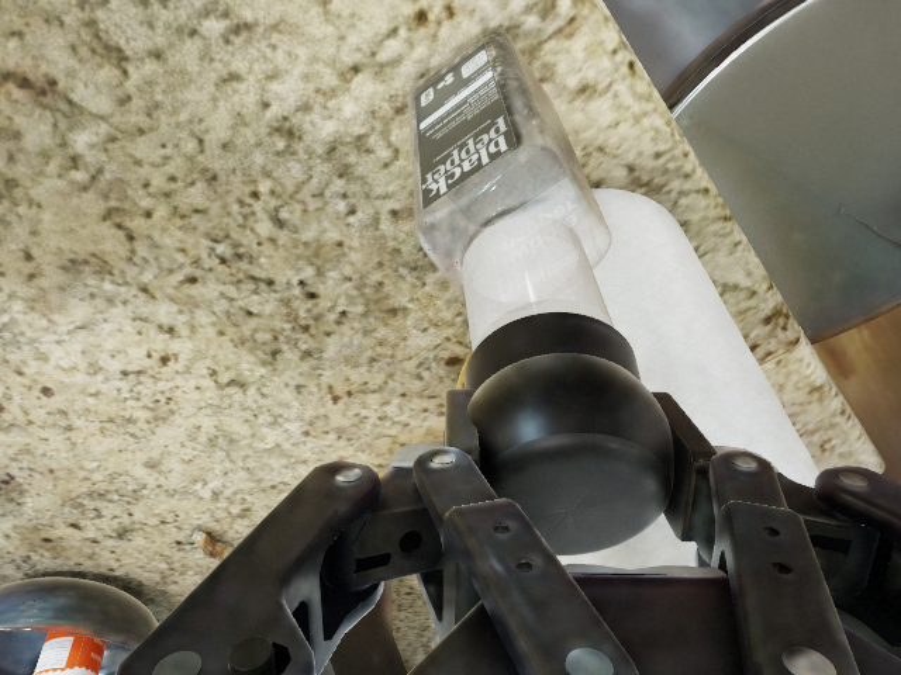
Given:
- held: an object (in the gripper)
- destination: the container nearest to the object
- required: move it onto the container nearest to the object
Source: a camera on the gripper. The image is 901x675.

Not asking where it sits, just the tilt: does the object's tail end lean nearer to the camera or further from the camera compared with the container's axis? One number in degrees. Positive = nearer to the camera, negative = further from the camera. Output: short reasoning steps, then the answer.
Leading end at (549, 377)
30 mm back along its center line: (563, 463)
If it were straight, that would be at (572, 467)
The difference has a component of 4.9 px nearer to the camera
At about 2.3 px/mm, that's 4.9 / 2.3 = 2.1 mm
Its tail end leans asin(2.1 / 30) = 4° that way, so its leading end points further from the camera
=> 4
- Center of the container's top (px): (545, 353)
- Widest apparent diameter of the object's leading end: 173 px
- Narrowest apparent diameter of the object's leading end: 121 px
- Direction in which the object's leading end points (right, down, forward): [0.01, -0.65, 0.76]
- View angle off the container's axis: 47°
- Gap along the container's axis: 9.8 mm
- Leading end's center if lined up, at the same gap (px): (551, 378)
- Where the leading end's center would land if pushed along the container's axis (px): (543, 352)
